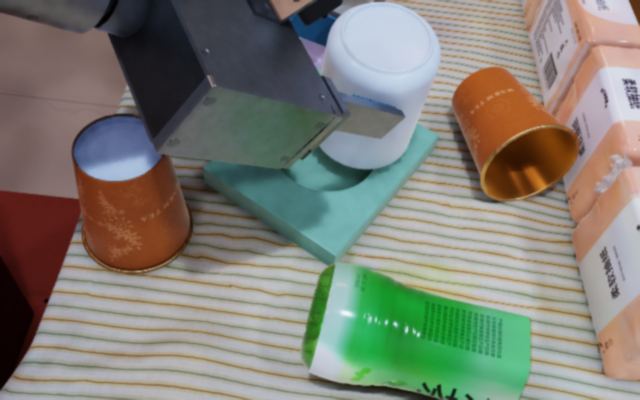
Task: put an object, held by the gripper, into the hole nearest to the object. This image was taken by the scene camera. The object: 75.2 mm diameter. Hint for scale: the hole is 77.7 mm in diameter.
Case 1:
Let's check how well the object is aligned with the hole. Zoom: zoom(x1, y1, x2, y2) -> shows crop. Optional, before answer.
zoom(230, 0, 550, 320)
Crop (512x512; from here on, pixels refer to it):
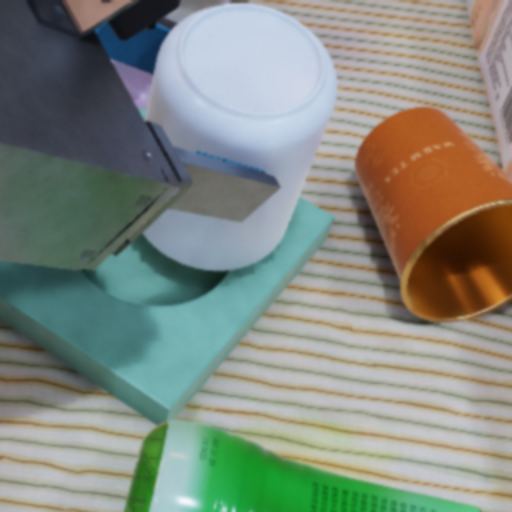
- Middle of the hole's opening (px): (152, 240)
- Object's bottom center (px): (209, 203)
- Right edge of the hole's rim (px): (233, 255)
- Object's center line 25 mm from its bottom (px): (219, 171)
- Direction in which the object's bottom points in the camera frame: [-0.11, 0.49, 0.87]
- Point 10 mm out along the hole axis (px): (154, 225)
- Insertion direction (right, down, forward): [-0.09, 0.59, 0.80]
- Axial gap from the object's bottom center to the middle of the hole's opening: 10.8 mm
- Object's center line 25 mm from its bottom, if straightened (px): (217, 166)
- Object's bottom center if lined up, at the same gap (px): (154, 224)
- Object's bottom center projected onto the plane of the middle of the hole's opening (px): (206, 219)
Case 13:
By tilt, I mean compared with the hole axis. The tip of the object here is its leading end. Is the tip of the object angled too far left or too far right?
Too far left
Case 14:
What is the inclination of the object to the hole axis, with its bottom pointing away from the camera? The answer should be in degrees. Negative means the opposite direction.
7
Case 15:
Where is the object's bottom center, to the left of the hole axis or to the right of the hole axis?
Right
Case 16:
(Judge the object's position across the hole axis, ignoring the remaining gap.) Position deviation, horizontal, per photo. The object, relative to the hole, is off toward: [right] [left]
Right
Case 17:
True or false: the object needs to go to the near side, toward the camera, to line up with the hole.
True
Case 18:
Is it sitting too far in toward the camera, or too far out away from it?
Too far out away from it
